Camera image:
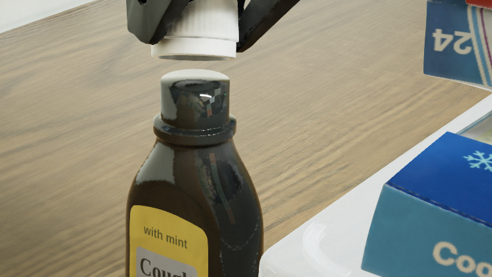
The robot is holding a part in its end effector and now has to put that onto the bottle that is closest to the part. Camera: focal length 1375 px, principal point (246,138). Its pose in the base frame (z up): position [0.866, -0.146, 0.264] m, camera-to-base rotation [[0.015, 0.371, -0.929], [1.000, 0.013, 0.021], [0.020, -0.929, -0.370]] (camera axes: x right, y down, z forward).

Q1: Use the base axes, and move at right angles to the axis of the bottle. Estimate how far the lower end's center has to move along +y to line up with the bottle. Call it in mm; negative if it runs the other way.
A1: 0.6
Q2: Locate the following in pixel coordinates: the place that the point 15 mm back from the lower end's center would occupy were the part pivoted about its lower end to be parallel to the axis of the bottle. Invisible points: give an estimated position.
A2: (193,15)
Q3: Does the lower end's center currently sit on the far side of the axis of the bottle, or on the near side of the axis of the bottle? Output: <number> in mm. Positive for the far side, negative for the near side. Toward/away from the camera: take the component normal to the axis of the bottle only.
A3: -0.8
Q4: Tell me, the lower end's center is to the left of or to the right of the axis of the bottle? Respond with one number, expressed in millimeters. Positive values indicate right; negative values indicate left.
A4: -0.6
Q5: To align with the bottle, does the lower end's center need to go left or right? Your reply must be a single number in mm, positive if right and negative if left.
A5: 0.6
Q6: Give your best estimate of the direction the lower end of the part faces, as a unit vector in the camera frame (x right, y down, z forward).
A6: [-0.03, 1.00, -0.02]
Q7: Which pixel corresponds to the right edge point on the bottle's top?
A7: (230,80)
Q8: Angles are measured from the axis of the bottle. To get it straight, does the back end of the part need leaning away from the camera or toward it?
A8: Toward the camera
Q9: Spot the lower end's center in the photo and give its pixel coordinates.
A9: (193,58)
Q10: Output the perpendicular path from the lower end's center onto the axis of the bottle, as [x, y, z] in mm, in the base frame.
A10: [-0.8, 0.6, 0.0]
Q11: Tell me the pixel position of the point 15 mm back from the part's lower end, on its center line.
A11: (194,14)
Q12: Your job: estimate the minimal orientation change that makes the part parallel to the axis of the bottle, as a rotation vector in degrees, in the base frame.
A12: [1, 23, 0]
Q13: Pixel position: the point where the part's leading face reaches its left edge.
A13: (151,56)
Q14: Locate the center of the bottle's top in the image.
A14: (195,80)
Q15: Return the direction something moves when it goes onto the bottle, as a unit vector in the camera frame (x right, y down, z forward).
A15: [-0.02, 0.93, 0.37]
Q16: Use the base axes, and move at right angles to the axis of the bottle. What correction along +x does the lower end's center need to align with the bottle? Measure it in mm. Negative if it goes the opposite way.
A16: -0.8
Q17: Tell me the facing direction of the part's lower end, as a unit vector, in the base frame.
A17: [0.38, -0.01, -0.92]
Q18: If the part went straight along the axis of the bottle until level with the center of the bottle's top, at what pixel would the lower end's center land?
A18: (193,80)
